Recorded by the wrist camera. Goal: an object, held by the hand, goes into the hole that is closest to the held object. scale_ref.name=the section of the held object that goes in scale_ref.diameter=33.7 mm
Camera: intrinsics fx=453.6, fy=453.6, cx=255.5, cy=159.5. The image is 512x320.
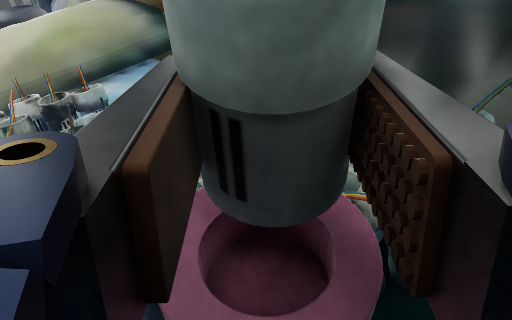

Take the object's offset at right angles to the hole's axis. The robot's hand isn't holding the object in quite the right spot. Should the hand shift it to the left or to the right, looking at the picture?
It should shift it to the left.

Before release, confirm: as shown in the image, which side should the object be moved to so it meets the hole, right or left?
Left

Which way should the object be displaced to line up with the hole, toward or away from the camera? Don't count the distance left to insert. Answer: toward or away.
toward

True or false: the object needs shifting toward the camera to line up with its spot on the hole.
True

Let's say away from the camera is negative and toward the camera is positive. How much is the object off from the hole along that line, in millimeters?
-9.8 mm

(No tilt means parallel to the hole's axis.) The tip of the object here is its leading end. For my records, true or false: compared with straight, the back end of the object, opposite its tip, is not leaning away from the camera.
True
